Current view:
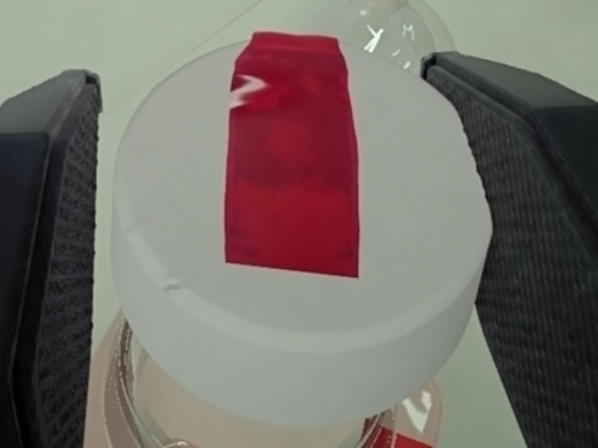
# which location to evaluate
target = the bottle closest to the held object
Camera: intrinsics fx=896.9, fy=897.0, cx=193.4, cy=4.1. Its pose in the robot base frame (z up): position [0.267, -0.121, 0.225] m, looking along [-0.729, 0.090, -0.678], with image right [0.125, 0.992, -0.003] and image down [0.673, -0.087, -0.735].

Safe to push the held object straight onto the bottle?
Not yet. Shift the held object 3 mm to the left. Then guide it straight on.
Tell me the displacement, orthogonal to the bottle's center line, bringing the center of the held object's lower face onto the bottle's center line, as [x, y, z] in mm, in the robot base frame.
[-1.1, -3.1, 0.0]
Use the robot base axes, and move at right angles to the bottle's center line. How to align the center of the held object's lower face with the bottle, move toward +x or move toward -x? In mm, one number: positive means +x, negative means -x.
-1
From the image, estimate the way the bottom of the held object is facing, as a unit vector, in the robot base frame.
[-0.01, 0.01, -1.00]
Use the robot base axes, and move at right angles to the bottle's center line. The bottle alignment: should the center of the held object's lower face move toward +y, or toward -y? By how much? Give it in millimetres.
-y, 3 mm
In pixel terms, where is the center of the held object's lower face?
(292, 242)
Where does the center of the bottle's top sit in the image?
(253, 341)
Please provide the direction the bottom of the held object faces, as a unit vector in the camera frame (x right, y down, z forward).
[0.01, 0.72, 0.69]
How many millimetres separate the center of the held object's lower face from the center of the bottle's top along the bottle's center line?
24 mm
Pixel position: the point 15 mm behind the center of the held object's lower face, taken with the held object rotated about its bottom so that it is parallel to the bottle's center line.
(302, 159)
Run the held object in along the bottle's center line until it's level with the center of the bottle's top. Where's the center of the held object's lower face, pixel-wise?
(278, 346)
